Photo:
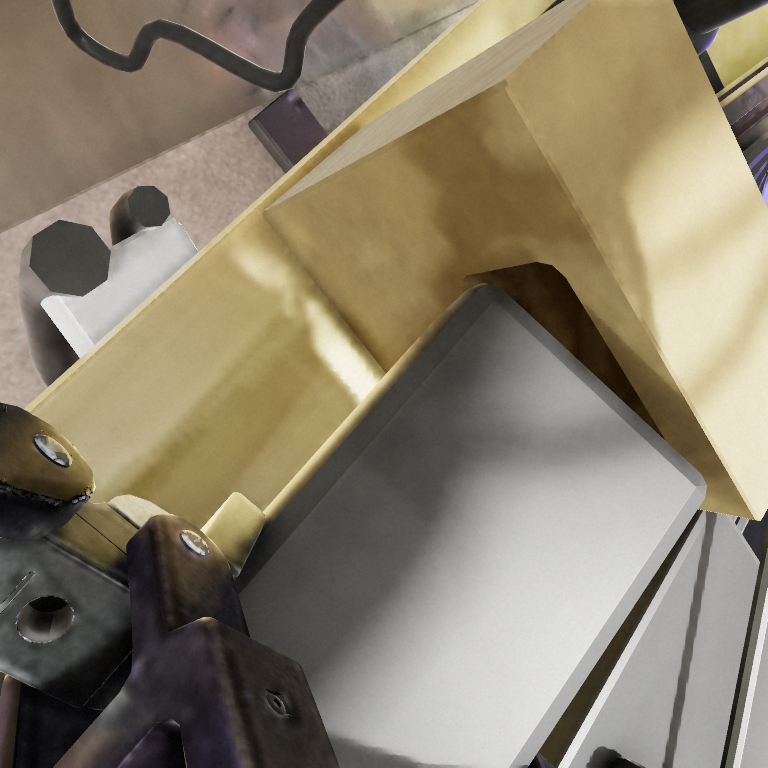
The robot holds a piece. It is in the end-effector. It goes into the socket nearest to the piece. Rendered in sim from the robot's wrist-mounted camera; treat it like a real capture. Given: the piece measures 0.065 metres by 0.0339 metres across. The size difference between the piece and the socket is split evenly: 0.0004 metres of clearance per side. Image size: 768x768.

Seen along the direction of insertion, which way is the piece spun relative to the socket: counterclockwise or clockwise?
It's spun counterclockwise.
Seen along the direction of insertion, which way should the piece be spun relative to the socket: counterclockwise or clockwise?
It should be spun clockwise.
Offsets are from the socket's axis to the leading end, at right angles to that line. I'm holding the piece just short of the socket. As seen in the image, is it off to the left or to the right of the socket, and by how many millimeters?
To the right, 2.4 mm
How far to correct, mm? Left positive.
2.4 mm
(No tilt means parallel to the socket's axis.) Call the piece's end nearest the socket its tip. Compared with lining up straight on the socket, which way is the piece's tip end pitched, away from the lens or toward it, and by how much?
Toward the lens, 5.0°
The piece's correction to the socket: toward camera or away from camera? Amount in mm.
Away from camera, 12.4 mm.
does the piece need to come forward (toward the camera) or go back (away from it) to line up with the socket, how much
back, 12.4 mm
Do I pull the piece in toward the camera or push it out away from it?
Push it out away from the camera, 12.4 mm.
